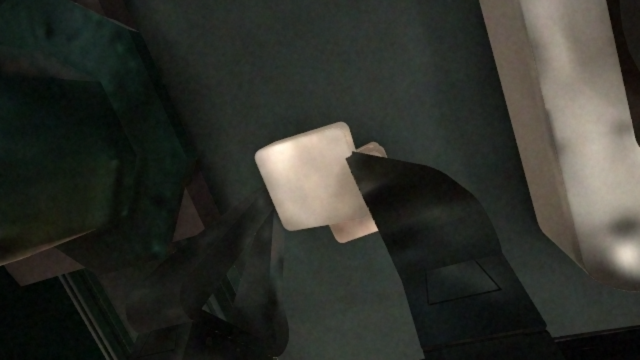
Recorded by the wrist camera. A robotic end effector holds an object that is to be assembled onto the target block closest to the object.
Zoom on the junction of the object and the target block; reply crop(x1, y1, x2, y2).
crop(200, 50, 450, 300)
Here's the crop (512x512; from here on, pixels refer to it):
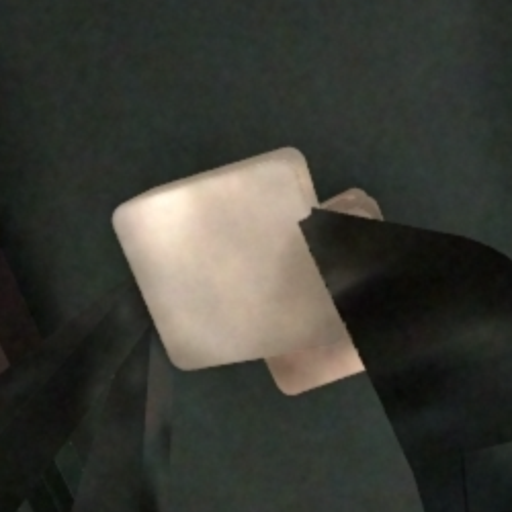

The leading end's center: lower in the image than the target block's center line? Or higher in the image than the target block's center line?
Higher

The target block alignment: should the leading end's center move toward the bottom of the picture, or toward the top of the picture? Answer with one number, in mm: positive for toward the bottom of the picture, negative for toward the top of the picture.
16.2

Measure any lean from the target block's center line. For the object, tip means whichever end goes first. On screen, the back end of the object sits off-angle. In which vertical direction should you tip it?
Up

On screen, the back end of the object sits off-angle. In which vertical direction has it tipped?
Down

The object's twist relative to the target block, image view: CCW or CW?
CW

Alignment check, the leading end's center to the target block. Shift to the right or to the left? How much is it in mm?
Right, 17.9 mm

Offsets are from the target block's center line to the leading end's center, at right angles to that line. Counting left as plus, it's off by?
17.9 mm
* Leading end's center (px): [244, 248]
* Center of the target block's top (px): [320, 308]
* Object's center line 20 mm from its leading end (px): [229, 275]
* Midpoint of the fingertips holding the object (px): [231, 242]
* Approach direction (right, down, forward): [0.28, -0.26, 0.92]
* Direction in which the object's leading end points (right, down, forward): [0.16, -0.31, 0.94]
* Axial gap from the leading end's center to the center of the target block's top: 7.2 mm
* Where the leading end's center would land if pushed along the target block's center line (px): [252, 241]
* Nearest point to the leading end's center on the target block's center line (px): [316, 318]
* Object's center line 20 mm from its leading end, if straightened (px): [217, 270]
